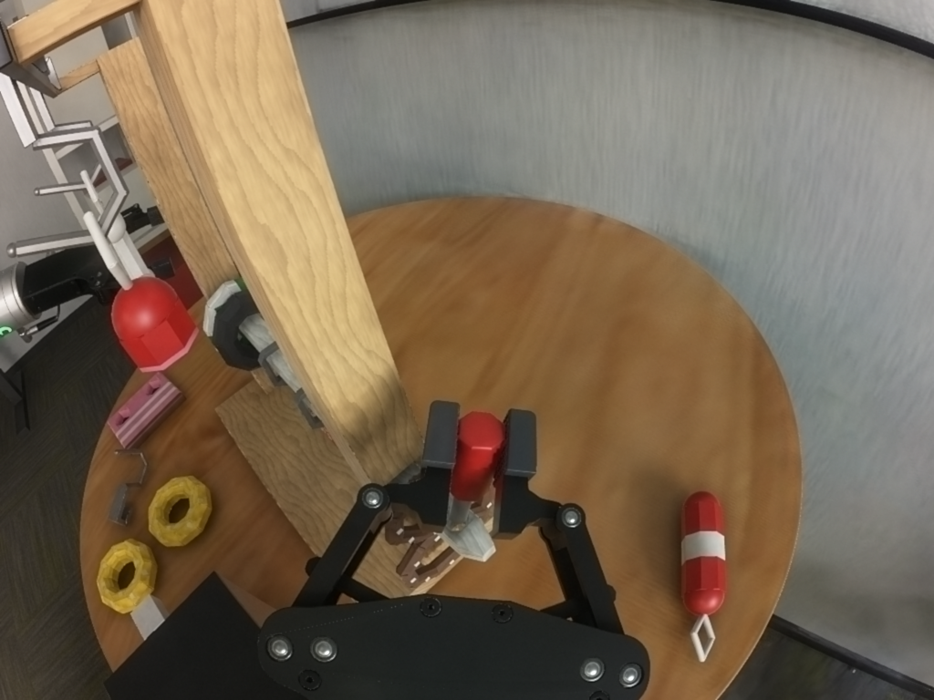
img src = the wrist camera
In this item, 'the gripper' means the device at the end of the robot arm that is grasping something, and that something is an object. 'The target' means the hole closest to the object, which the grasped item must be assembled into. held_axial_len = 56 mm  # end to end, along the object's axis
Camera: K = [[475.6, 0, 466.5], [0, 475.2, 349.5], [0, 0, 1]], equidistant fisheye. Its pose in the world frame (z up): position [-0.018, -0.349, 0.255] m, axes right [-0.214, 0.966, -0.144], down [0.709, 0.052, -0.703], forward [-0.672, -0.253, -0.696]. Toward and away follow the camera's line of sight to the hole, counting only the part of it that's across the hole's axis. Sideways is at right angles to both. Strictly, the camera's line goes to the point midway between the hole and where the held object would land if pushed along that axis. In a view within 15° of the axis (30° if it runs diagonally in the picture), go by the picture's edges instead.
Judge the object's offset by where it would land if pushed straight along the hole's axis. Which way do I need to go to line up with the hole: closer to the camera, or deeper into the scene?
Deeper into the scene.
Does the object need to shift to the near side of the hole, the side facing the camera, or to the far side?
far
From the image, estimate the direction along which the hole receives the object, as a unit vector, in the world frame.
[0.00, 0.00, -1.00]
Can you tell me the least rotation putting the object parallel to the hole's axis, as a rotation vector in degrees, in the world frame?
[16, 5, 0]
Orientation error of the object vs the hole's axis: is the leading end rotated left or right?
left
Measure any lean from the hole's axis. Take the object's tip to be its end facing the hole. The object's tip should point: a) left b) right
b
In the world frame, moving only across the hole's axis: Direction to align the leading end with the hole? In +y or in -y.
-y
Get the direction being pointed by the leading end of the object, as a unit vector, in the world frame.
[0.08, -0.27, -0.96]
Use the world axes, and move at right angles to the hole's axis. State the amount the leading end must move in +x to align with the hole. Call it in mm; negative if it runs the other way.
-1.0
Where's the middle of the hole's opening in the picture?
(455, 520)
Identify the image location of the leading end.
(456, 521)
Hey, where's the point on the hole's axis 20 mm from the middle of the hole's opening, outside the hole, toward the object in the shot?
(445, 494)
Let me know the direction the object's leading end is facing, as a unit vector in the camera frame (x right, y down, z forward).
[-0.14, 0.72, 0.68]
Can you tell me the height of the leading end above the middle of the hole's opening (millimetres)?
1.3
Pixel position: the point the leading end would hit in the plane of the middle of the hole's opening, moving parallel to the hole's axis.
(456, 522)
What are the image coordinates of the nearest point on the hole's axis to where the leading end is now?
(455, 518)
